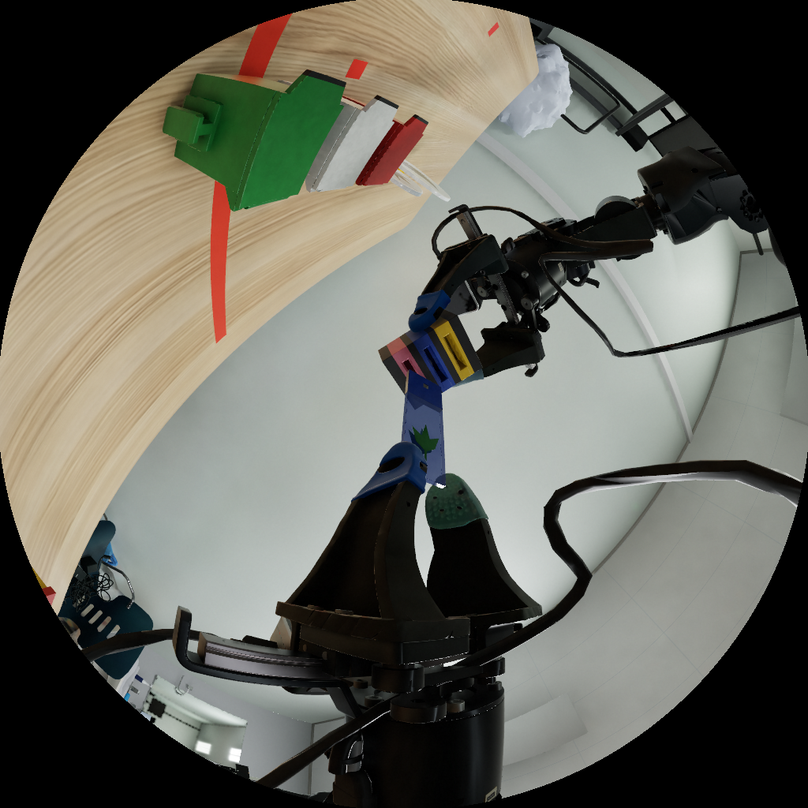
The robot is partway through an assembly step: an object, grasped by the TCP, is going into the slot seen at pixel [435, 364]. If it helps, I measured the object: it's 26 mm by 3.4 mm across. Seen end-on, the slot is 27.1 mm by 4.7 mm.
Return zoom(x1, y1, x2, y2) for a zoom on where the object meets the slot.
zoom(330, 290, 490, 450)
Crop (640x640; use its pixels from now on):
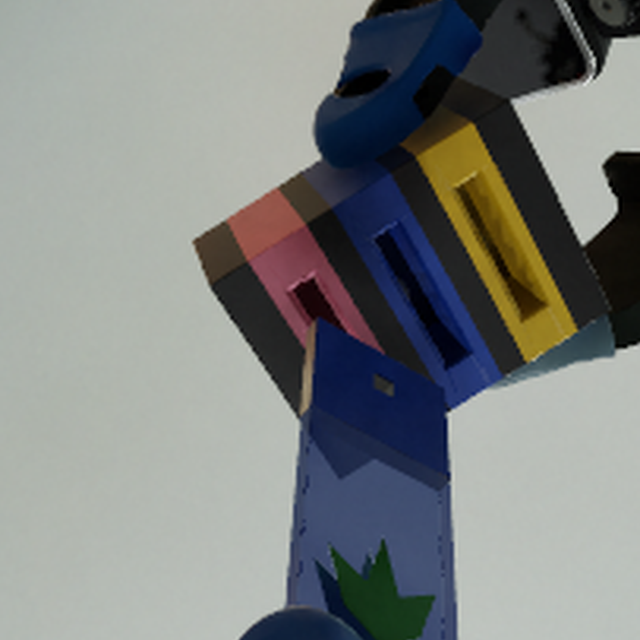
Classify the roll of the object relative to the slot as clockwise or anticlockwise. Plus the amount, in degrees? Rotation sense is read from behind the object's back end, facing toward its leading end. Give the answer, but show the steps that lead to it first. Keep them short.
Across its leading end, its midline runs from (312, 322) to (440, 394)
Matched to the slot, that would run from (341, 301) to (411, 413)
So it's rolled about 28° anticlockwise
Final answer: 28° anticlockwise
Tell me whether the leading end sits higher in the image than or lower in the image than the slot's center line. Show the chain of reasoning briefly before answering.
Leading end at (378, 359), slot at (422, 297)
Gap along the axis ≈ 5.5 mm
Pushed straight in, it lands at (369, 347)
Its miss has a component of 47.1 px toward the bottom of the picture
Scale that way ≈ 5.55 px/mm
Offset = 47.1 / 5.55 = 8.5 mm
Final answer: lower
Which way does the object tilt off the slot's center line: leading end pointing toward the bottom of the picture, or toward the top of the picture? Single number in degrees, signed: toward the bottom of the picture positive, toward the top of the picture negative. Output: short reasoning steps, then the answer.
Leading end at (378, 359)
50 mm back along its center line: (375, 592)
If it were straight, that would be at (477, 508)
The difference has a component of 88.5 px toward the bottom of the picture
At about 6.55 px/mm, that's 88.5 / 6.55 = 13.5 mm
Its back end leans asin(13.5 / 50) = 16° that way, so its leading end points toward the top of the picture
Final answer: -16
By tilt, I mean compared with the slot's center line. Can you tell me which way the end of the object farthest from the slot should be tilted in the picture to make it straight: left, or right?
Right
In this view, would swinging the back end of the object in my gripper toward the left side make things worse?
Yes
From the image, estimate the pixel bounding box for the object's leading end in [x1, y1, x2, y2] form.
[306, 315, 446, 400]
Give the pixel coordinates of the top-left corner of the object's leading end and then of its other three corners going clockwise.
(318, 315), (446, 388), (434, 400), (306, 329)
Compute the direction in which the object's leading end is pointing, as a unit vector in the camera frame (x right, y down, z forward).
[0.06, -0.68, 0.73]
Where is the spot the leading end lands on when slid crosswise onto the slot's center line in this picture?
(432, 307)
